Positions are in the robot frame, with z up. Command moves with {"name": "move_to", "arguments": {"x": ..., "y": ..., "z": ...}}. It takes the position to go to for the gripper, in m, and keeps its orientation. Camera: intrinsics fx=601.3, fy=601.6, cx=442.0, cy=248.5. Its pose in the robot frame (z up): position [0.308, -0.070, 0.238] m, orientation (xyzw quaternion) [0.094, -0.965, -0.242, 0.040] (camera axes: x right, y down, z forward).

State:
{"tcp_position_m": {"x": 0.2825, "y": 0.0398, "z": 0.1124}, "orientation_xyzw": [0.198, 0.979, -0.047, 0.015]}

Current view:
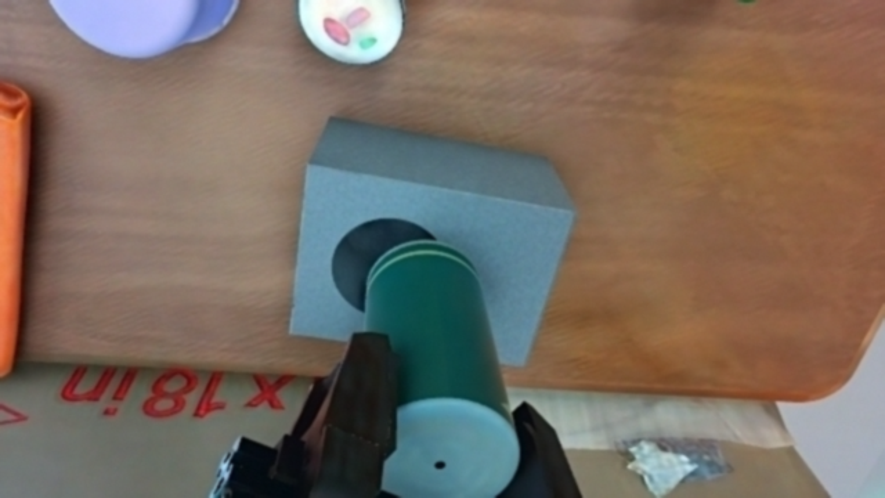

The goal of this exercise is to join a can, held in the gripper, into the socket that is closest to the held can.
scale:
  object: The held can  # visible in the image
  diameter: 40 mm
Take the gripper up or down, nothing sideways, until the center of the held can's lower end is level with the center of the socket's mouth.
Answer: {"name": "move_to", "arguments": {"x": 0.2825, "y": 0.0398, "z": 0.1102}}
